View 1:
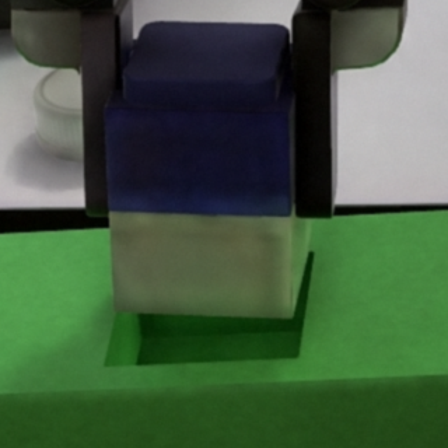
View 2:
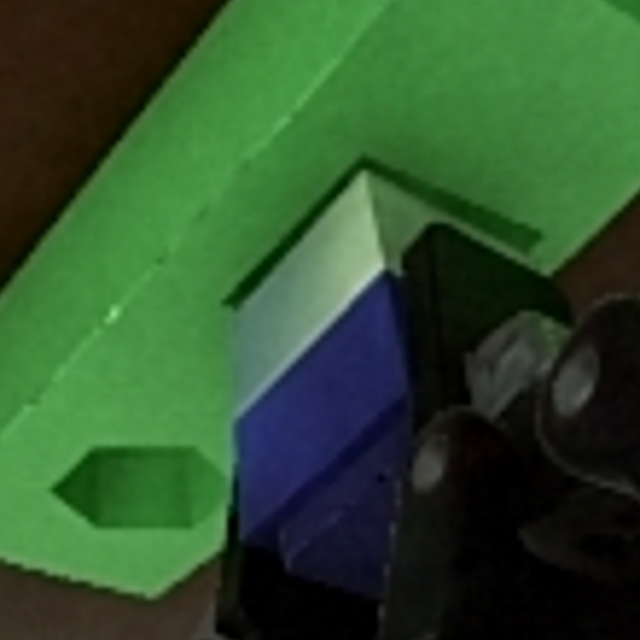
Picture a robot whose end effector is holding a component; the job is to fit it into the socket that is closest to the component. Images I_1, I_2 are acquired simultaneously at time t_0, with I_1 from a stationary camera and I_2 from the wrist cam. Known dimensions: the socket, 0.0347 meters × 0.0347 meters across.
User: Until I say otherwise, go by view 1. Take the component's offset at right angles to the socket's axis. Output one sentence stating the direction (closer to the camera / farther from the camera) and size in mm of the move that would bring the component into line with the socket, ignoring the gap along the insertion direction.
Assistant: Move it 1.8 mm closer to the camera.
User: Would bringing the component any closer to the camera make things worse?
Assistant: No
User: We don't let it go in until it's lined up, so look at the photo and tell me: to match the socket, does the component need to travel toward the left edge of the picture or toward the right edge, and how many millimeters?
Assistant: Toward the left edge, 1.5 mm
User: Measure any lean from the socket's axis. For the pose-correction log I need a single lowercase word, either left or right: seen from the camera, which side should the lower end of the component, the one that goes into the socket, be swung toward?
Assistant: right
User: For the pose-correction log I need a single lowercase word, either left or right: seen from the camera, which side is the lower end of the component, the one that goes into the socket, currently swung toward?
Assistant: left
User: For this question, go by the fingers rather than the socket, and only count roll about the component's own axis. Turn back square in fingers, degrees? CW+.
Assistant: -2.1°
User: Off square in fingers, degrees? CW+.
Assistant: +2.1°
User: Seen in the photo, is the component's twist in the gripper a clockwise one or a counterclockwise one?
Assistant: It's a clockwise twist.
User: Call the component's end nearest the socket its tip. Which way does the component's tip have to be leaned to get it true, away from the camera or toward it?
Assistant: Away
